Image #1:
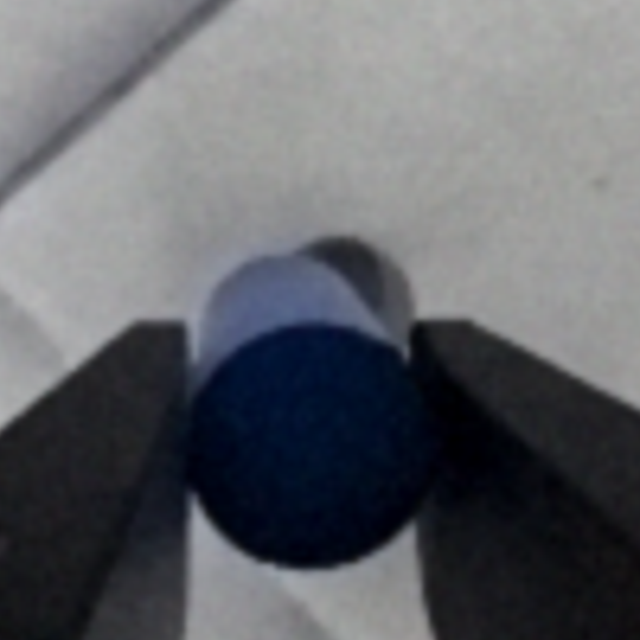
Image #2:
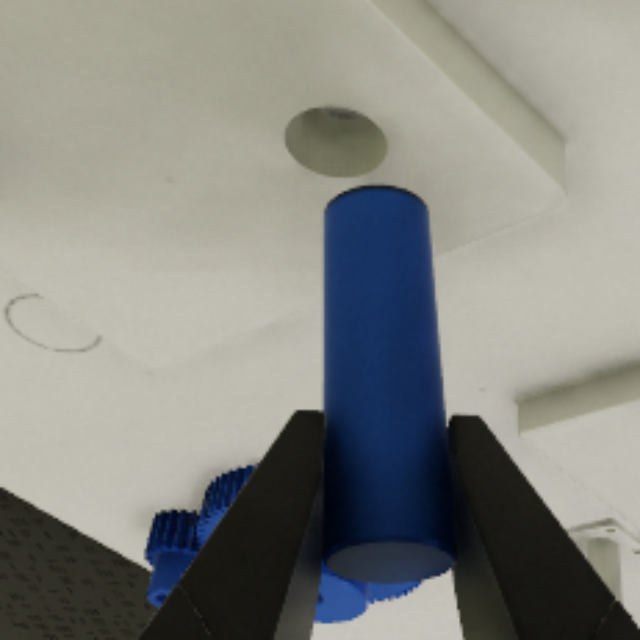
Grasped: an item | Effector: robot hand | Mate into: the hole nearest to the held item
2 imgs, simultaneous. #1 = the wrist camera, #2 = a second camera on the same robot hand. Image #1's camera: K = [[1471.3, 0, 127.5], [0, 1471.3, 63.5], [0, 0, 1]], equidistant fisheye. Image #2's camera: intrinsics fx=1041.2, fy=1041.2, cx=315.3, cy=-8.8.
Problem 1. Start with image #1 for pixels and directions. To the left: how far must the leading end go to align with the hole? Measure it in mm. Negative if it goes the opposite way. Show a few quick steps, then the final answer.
Leading end at (283, 337), hole at (336, 317)
Gap along the axis ≈ 12.4 mm
Pushed straight in, it lands at (262, 310)
Its miss has a component of 74.4 px to the left
Scale that way ≈ 9.4 px/mm
Offset = 74.4 / 9.4 = 7.9 mm
Answer: -7.9

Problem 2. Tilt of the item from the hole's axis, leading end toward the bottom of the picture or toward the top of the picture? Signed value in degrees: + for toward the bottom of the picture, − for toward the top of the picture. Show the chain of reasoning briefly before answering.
Leading end at (283, 337)
30 mm back along its center line: (298, 395)
If it were straight, that would be at (351, 426)
The difference has a component of 32.4 px toward the top of the picture
At about 12.56 px/mm, that's 32.4 / 12.56 = 2.6 mm
Its back end leans asin(2.6 / 30) = 5° that way, so its leading end points toward the bottom of the picture
Answer: 5

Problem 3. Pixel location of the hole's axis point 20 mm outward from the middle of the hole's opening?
(382, 363)

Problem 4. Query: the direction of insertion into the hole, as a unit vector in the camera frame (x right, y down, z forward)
[-0.07, -0.05, 1.00]

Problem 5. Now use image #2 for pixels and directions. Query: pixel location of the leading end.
(375, 213)

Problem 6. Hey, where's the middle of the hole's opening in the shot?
(335, 144)

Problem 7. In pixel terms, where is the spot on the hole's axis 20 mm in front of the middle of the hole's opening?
(317, 244)

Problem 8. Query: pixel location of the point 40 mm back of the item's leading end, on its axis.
(386, 483)

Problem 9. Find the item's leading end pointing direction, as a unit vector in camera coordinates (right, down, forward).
[0.01, -0.70, 0.71]

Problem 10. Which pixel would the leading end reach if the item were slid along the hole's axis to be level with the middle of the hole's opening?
(383, 152)
